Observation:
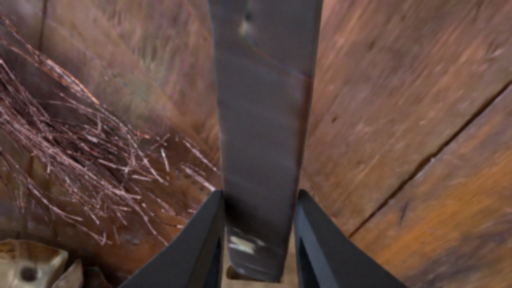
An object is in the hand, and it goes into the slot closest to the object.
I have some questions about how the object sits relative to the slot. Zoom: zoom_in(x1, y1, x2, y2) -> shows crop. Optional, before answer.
zoom_in(160, 68, 380, 288)
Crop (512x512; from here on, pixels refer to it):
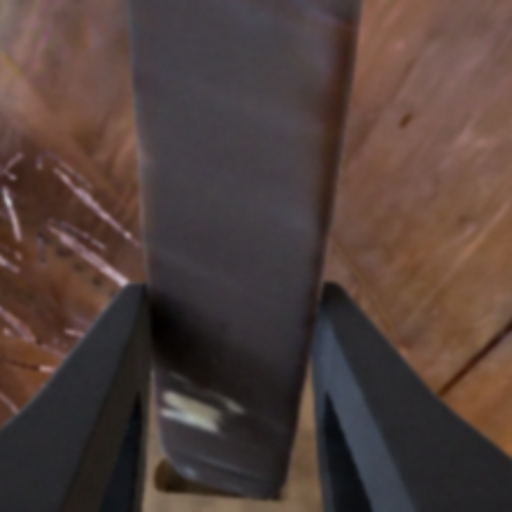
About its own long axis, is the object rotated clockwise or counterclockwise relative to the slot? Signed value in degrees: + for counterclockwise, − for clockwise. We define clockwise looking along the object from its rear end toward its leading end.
-13.2
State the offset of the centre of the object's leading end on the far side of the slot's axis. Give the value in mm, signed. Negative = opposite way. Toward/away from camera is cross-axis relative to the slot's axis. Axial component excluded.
-12.9
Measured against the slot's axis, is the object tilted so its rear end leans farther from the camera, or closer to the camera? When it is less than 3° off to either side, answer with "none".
closer
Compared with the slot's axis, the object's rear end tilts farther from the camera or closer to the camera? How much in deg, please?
6.2° closer
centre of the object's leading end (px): [220, 483]
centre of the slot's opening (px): [222, 478]
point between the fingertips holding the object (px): [231, 314]
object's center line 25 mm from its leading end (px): [222, 408]
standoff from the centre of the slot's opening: 18.7 mm
